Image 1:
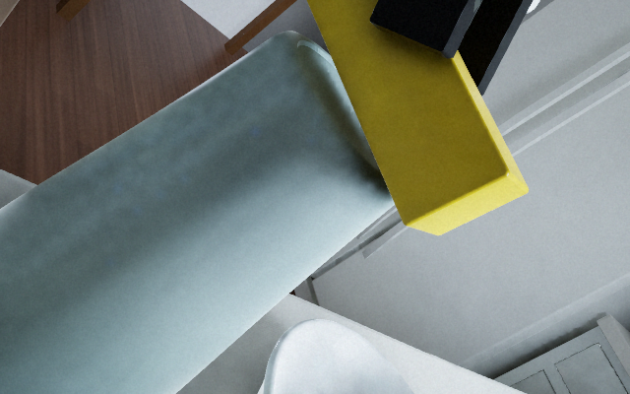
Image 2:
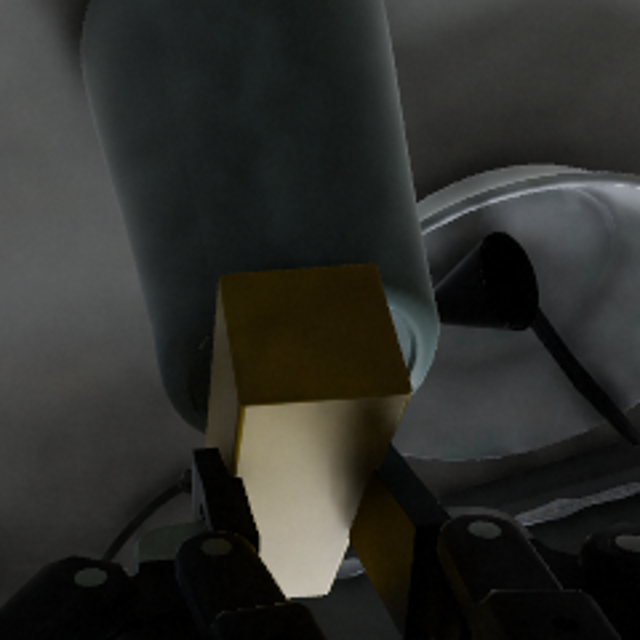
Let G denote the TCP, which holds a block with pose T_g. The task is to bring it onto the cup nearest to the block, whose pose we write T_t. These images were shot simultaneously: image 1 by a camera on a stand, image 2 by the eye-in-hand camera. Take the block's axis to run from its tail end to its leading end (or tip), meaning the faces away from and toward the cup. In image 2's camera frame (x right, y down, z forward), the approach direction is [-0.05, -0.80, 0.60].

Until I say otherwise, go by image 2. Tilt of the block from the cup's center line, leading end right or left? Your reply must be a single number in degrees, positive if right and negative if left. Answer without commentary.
0
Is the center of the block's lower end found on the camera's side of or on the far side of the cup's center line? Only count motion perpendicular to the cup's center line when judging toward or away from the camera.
Far side
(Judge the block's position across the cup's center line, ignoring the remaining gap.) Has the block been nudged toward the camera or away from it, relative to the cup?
Away from it
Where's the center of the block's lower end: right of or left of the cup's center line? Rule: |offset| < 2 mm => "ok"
Left
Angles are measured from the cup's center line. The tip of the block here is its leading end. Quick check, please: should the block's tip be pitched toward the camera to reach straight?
No
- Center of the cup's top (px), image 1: [349, 110]
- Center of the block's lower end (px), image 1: [361, 96]
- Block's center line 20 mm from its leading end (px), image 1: [426, 58]
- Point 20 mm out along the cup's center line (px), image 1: [406, 68]
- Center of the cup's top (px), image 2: [300, 370]
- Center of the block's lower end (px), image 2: [272, 404]
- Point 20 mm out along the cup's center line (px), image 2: [316, 446]
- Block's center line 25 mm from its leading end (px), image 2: [292, 511]
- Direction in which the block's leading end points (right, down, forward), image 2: [-0.08, -0.85, 0.52]
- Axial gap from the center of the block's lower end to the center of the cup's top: 6.8 mm
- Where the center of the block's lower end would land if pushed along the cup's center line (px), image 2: [267, 379]
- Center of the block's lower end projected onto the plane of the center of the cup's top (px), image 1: [342, 111]
